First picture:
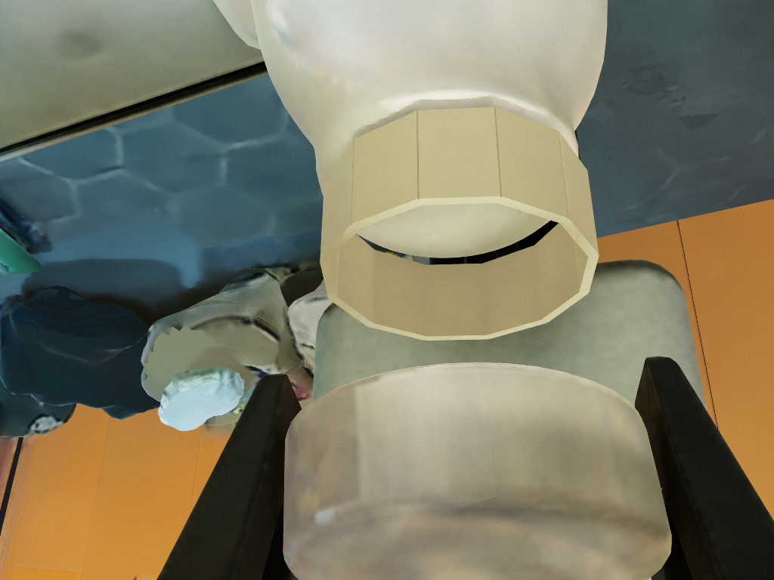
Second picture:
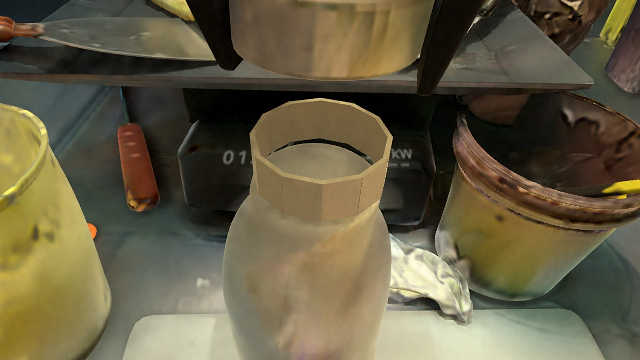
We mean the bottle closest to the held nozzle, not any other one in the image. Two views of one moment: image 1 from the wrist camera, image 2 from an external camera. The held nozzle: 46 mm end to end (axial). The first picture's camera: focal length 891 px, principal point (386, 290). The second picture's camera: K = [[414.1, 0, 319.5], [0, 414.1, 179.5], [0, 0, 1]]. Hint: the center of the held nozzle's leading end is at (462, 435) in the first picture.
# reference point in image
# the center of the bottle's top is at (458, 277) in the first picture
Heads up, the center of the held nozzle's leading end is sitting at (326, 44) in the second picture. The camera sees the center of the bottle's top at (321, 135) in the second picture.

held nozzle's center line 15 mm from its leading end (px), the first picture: (465, 557)
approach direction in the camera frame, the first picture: [0.01, -0.86, 0.51]
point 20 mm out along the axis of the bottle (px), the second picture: (324, 68)
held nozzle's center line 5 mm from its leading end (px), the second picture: (327, 23)
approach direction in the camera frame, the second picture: [-0.03, 0.74, 0.67]
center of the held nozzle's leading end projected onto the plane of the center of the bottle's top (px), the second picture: (323, 129)
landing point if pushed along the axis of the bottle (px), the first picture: (456, 267)
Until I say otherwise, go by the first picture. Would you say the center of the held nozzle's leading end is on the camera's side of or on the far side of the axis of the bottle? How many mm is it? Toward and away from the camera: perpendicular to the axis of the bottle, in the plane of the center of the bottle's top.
camera's side, 3 mm
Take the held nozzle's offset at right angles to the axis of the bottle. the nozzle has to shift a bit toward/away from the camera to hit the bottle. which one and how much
away, 3 mm
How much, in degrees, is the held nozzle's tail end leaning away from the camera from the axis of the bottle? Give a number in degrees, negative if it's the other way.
-1
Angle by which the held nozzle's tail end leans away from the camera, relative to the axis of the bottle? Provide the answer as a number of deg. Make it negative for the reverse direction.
-1
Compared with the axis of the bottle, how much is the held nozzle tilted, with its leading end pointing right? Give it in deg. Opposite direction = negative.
1
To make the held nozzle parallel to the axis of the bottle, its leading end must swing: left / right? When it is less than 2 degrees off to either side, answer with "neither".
neither
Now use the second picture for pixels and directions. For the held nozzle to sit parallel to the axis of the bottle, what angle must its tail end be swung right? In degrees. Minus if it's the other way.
1
